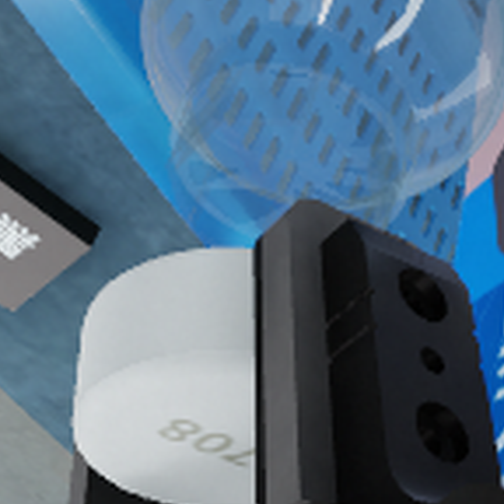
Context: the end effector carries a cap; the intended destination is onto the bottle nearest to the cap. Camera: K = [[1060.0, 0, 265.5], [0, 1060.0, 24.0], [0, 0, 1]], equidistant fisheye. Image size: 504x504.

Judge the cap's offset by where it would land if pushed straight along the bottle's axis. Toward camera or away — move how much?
5.7 mm toward the camera.
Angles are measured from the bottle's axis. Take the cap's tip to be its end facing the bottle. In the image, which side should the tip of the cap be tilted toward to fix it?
Right
